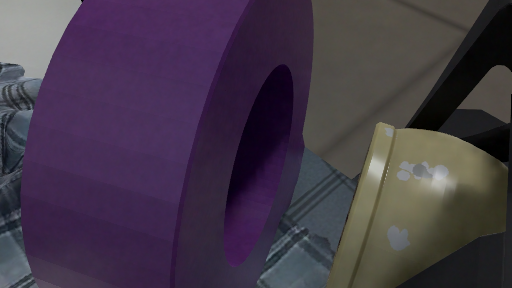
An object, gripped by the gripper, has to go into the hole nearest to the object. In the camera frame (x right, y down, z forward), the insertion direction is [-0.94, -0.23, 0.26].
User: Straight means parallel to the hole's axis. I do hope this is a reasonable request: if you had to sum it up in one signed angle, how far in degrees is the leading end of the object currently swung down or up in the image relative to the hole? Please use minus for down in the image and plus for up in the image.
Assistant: +3°
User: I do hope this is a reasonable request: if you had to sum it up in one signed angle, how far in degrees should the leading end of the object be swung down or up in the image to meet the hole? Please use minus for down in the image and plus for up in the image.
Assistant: -3°
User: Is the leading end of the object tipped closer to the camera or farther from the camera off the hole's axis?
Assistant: Closer
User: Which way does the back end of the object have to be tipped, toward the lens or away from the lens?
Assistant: Toward the lens
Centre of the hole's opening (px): (263, 165)
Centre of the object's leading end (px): (348, 212)
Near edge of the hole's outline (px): (235, 155)
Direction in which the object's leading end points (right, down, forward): [-0.93, -0.29, 0.22]
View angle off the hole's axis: 77°
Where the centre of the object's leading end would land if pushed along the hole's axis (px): (260, 189)
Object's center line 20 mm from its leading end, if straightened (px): (403, 227)
